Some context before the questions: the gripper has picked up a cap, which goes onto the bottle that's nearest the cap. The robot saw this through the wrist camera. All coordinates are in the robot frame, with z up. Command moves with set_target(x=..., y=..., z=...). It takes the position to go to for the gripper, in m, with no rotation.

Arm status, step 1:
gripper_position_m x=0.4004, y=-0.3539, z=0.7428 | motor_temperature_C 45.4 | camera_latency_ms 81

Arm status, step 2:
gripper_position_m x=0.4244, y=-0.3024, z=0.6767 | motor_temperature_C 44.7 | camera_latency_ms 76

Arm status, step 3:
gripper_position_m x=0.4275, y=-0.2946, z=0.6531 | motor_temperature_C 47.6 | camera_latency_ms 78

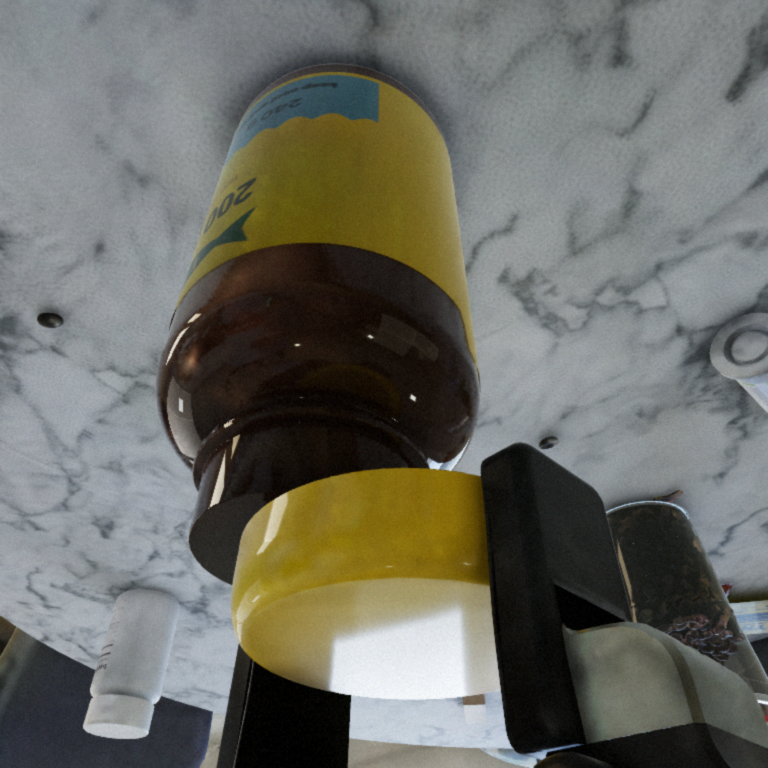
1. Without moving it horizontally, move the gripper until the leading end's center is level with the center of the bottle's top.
set_target(x=0.4275, y=-0.2946, z=0.6406)

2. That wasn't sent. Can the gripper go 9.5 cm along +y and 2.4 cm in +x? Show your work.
Now at x=0.4275, y=-0.2946, z=0.6531
Move by x=0.0240, y=0.0950, z=0.0000
x: 0.4275 + 0.0240 = 0.4515
y: -0.2946 + 0.0950 = -0.1996
z: 0.6531 + 0.0000 = 0.6531
Answer: set_target(x=0.4515, y=-0.1996, z=0.6531)
